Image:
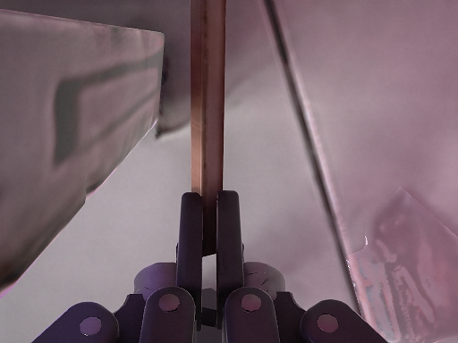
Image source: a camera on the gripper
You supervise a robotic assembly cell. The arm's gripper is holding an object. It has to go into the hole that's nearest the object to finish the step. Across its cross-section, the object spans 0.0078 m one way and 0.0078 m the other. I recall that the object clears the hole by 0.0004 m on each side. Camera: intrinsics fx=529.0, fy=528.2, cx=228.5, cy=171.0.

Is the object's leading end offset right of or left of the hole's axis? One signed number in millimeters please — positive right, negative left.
-6
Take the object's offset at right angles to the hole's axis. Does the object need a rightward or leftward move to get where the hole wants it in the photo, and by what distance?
Rightward, 6 mm
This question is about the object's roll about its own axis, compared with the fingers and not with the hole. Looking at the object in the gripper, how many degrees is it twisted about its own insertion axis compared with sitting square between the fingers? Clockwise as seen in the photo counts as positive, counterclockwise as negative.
-26°
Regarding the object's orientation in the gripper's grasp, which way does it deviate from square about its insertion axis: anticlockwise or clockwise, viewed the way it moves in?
Anticlockwise
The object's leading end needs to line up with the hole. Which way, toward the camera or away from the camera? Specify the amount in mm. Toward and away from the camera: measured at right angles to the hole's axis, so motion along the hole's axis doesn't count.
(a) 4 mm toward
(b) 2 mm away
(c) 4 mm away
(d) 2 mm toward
c
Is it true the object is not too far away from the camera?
Yes
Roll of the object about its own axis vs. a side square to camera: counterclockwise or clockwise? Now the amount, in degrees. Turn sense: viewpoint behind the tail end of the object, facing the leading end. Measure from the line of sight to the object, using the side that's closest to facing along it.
counterclockwise, 27°
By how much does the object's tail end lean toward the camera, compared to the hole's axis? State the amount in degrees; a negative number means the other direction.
-8
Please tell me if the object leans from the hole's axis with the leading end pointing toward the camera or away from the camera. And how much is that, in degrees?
toward, 8°
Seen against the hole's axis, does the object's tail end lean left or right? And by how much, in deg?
left, 13°
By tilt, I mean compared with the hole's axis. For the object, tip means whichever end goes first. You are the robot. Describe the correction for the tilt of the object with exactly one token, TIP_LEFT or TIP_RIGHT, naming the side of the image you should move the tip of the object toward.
TIP_LEFT
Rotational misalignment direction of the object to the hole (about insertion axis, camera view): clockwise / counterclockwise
counterclockwise
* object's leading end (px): (206, 250)
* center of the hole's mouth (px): (206, 316)
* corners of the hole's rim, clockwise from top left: (196, 305), (219, 310), (217, 327), (194, 323)
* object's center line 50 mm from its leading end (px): (207, 102)
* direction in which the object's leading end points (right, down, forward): [-0.02, 0.93, 0.36]
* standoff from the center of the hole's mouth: 33 mm
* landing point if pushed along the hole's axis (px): (188, 319)
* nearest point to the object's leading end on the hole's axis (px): (226, 248)
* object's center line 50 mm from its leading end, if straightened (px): (241, 115)
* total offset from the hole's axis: 7 mm
